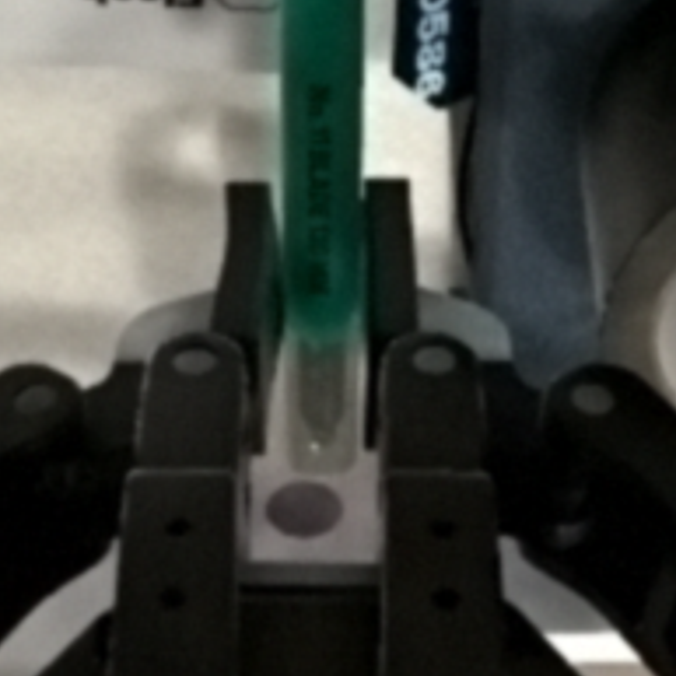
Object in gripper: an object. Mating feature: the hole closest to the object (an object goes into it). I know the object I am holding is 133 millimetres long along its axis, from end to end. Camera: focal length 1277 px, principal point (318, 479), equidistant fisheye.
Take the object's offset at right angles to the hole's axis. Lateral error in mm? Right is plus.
3.6 mm
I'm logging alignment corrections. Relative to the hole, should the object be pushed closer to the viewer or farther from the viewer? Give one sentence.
It should be pushed farther from the viewer.
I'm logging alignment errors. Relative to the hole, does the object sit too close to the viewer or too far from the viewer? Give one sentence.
It sits too close to the viewer.
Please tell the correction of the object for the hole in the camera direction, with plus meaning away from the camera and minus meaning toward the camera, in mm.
+3.4 mm
